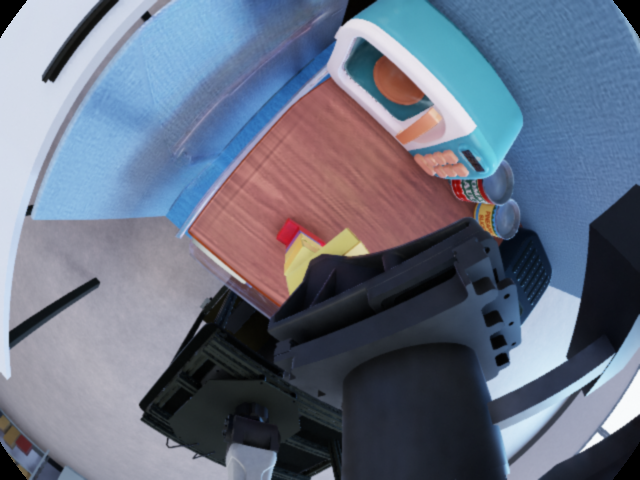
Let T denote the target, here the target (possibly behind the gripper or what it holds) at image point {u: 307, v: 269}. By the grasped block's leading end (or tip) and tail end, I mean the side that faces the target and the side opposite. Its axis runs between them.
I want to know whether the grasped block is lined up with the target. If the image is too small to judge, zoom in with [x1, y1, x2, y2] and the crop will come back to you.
[280, 180, 430, 330]
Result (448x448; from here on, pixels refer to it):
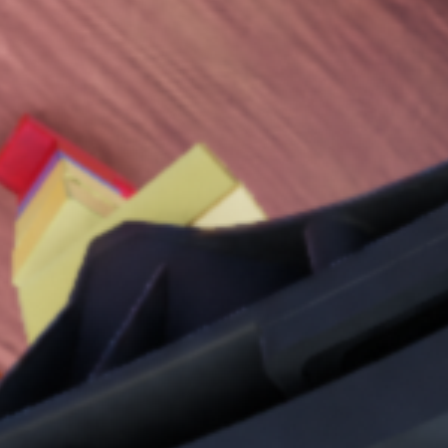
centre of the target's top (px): (83, 268)
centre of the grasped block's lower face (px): (140, 252)
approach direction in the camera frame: [-0.13, -0.20, 0.97]
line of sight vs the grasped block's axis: 31 degrees
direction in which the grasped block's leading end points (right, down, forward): [-0.22, -0.37, 0.90]
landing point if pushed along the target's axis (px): (133, 241)
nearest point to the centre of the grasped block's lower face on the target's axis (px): (86, 281)
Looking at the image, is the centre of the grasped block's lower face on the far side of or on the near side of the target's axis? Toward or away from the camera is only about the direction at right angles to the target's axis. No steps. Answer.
near side
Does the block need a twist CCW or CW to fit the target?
It needs a 17° twist CCW.
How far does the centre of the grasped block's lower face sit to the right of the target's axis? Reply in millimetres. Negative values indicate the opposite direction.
+15.6
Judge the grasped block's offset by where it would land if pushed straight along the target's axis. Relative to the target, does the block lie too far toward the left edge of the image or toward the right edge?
It lies too far toward the right edge.
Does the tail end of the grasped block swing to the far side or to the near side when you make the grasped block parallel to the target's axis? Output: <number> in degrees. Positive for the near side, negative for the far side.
+11
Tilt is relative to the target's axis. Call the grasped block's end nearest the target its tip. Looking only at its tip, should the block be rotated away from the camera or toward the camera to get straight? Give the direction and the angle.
Away from the camera, 11°
